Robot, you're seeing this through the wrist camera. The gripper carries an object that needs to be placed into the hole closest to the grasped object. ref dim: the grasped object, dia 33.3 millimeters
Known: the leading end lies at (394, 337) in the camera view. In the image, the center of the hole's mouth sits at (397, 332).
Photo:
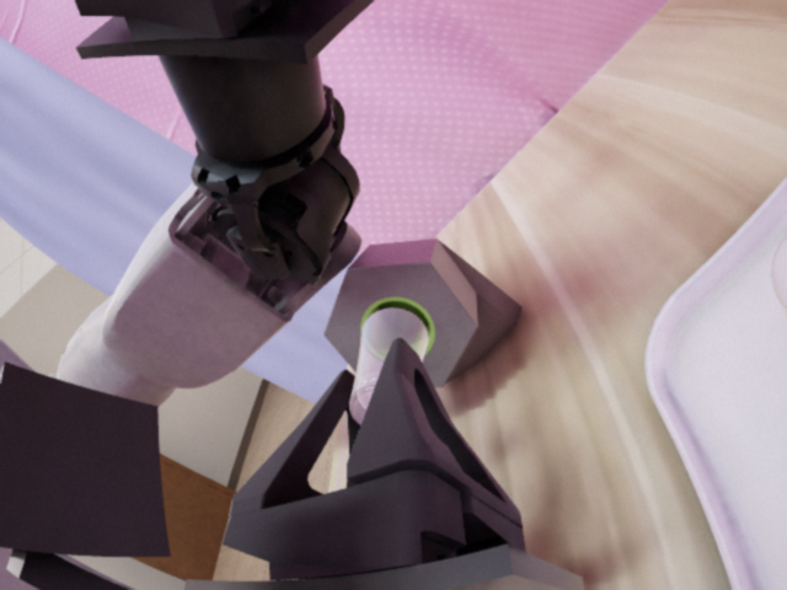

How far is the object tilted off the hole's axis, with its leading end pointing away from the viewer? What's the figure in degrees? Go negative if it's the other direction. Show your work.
Leading end at (394, 337)
10 mm back along its center line: (392, 348)
If it were straight, that would be at (391, 347)
The difference has a component of 0.9 px away from the viewer
At about 1.83 px/mm, that's 0.9 / 1.83 = 0.5 mm
Its rear end leans asin(0.5 / 10) = 3° that way, so its leading end points toward the viewer
Answer: -3

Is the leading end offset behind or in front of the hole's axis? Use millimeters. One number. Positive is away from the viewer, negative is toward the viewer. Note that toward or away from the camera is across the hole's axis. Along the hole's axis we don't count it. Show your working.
Leading end at (394, 337), hole at (397, 332)
Gap along the axis ≈ 7.5 mm
Pushed straight in, it lands at (397, 331)
Its miss has a component of 0.8 px toward the viewer
Scale that way ≈ 1.73 px/mm
Offset = 0.8 / 1.73 = 0.5 mm
Answer: -0.5

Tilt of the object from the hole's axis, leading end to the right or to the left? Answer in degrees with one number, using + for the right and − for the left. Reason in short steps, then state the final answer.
Leading end at (394, 337)
10 mm back along its center line: (392, 348)
If it were straight, that would be at (391, 347)
The difference has a component of 1.7 px to the right
At about 2.13 px/mm, that's 1.7 / 2.13 = 0.8 mm
Its rear end leans asin(0.8 / 10) = 5° that way, so its leading end points to the left
Answer: -5
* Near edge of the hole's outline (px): (407, 303)
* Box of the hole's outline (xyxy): [364, 301, 430, 360]
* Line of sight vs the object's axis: 32°
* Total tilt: 5°
